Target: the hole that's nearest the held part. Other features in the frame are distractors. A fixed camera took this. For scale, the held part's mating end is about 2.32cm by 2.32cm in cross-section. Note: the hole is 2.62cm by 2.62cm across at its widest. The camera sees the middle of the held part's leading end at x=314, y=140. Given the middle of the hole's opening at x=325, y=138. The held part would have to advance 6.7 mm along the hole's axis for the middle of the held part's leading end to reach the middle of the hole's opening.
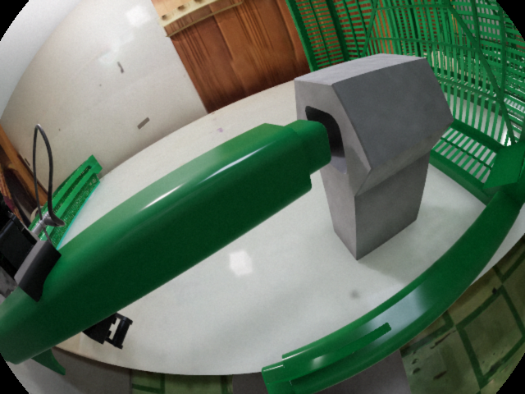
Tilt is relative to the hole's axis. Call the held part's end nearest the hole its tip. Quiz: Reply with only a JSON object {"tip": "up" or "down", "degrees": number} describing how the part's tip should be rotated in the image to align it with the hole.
{"tip": "down", "degrees": 2.8}
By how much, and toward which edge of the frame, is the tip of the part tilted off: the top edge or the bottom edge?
2.8° toward the top edge
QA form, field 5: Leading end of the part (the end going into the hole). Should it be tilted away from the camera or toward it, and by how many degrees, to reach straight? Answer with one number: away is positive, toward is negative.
-16.1°
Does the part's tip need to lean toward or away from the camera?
It needs to lean toward the camera.
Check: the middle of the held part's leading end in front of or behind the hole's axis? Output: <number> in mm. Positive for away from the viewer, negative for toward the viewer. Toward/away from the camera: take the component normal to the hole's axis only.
-5.9
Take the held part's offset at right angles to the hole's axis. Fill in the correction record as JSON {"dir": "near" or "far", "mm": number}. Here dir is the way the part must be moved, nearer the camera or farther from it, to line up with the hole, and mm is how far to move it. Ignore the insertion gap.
{"dir": "far", "mm": 5.9}
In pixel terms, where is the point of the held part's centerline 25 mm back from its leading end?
x=258, y=171
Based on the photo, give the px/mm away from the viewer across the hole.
0.9
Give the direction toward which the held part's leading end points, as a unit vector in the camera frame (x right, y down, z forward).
[0.82, -0.51, 0.27]
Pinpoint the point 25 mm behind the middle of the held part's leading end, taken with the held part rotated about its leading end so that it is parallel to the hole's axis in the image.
x=253, y=169
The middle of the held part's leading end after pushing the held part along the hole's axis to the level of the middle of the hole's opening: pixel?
x=329, y=133
